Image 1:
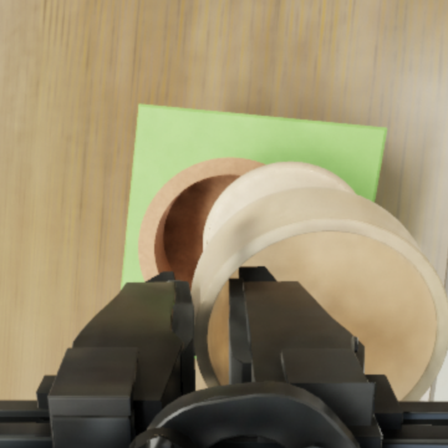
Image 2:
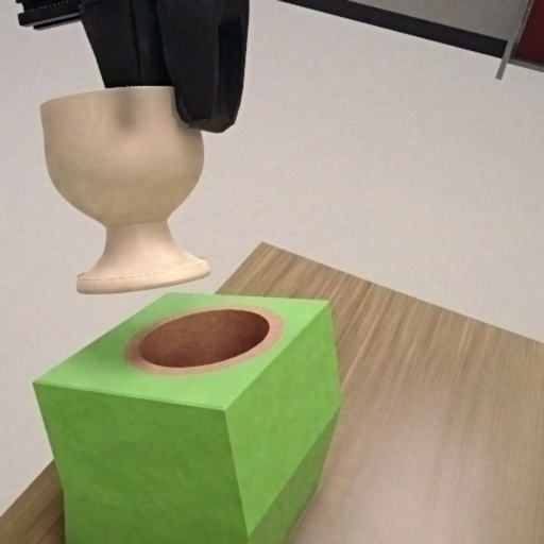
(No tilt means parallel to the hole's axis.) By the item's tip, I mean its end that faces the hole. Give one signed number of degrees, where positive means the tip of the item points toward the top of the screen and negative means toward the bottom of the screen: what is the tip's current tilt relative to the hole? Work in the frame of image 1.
11.6

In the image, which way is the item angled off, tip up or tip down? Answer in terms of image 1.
Tip up

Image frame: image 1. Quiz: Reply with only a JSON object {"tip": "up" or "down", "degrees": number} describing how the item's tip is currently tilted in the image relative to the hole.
{"tip": "up", "degrees": 11.6}

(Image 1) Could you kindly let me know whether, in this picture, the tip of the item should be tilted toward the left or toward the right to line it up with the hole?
The tip should be tilted toward the right.

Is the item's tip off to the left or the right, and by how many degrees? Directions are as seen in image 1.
The left, 3.1°

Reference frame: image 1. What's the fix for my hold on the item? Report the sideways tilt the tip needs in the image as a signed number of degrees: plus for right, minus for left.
3.1°

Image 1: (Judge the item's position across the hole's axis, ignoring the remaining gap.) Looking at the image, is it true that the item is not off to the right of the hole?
No

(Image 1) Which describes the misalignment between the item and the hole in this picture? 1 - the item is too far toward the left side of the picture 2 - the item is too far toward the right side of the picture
2

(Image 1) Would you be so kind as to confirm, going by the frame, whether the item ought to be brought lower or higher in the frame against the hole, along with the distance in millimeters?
Lower, 5.1 mm

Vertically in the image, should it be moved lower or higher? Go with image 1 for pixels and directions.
Lower

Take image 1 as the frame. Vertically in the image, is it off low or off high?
High
